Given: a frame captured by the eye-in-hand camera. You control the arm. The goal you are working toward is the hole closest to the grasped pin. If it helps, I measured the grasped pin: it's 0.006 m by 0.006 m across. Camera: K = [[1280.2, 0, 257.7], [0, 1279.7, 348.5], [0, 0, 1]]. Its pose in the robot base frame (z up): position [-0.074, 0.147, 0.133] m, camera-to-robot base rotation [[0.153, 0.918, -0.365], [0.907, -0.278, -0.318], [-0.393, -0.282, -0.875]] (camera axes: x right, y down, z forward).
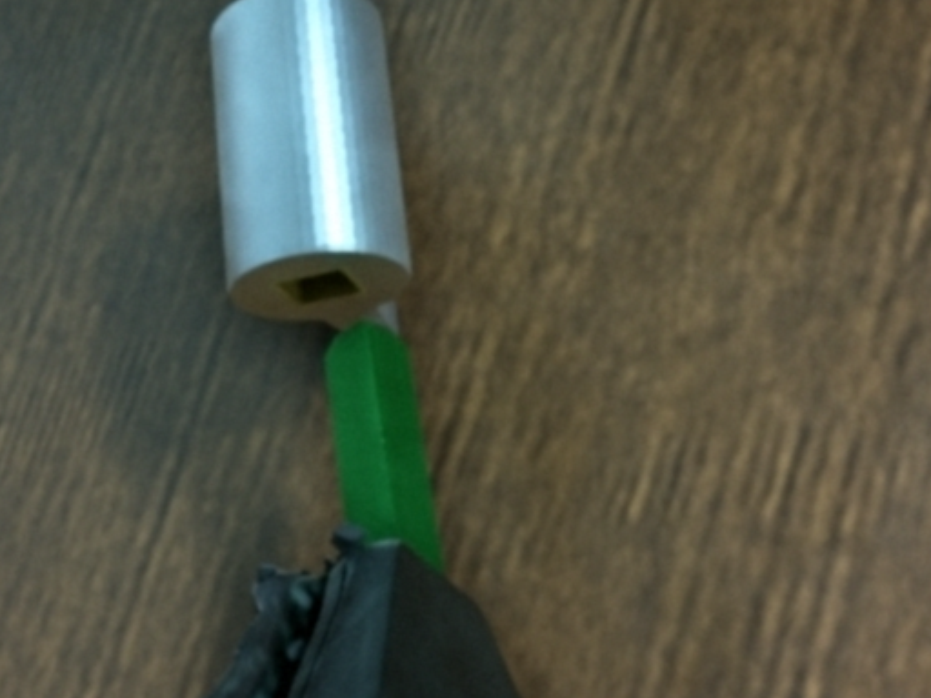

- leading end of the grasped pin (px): (363, 330)
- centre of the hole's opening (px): (319, 287)
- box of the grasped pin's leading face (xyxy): [326, 311, 400, 348]
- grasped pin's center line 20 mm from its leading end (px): (390, 521)
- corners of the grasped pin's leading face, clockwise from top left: (326, 335), (361, 311), (400, 326), (364, 348)
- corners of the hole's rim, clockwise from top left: (275, 283), (340, 268), (363, 291), (300, 305)
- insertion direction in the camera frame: [-0.07, -0.94, 0.33]
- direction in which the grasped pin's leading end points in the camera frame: [-0.08, -0.86, 0.50]
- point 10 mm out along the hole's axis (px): (328, 383)
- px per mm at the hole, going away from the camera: 3.8
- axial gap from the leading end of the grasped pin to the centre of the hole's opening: 5.0 mm
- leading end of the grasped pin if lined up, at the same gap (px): (324, 335)
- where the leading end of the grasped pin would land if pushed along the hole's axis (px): (358, 283)
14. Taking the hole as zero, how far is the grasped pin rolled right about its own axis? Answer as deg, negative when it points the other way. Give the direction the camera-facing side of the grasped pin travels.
-28
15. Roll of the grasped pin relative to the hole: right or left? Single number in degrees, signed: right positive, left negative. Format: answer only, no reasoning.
-28
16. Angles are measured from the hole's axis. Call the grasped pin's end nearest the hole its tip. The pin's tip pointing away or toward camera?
away
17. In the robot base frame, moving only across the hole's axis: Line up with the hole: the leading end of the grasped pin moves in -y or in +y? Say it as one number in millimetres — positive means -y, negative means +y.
3.7
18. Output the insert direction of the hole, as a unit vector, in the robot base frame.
[-1.00, 0.09, 0.00]
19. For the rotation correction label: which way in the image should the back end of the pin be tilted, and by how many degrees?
Left, 2°
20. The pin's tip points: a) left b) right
a
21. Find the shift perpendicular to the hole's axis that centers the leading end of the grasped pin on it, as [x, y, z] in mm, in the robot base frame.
[-0.3, -3.7, 1.0]
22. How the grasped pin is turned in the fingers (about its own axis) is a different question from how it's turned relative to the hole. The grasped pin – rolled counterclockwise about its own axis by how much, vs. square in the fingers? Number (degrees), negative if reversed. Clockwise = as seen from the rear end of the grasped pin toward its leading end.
12
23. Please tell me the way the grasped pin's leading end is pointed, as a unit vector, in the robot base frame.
[-0.99, 0.01, -0.16]
